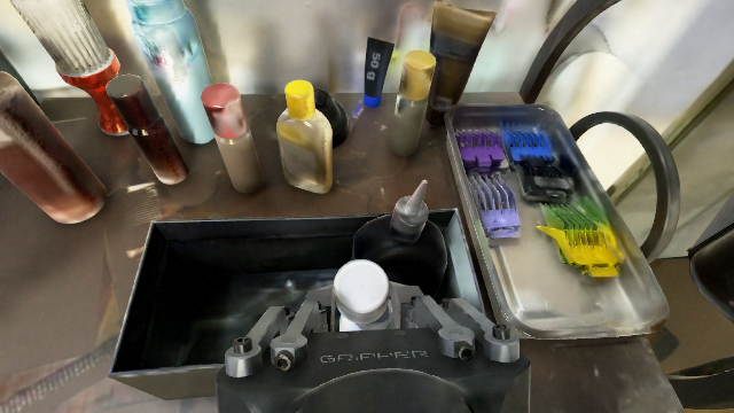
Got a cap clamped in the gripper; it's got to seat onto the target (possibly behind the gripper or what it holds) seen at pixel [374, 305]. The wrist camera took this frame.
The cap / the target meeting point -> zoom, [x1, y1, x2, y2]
[290, 260, 410, 380]
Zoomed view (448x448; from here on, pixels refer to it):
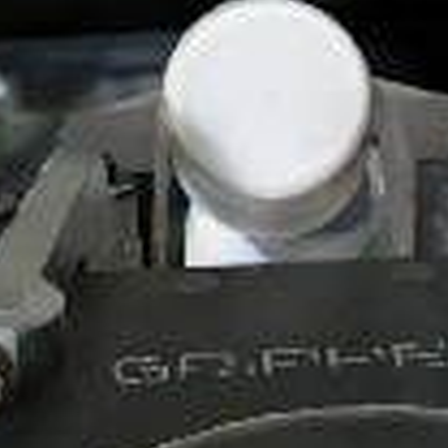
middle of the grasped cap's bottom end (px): [268, 137]
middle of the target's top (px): [317, 171]
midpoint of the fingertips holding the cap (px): [266, 94]
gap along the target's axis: 17 mm
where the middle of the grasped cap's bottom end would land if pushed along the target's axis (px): [263, 174]
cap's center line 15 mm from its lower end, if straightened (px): [272, 101]
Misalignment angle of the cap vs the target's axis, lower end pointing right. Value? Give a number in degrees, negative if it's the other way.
0.6
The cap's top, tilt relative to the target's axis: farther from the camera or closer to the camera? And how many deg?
closer, 1.7 deg
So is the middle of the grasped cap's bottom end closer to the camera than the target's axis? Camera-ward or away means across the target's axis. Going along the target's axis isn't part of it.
yes
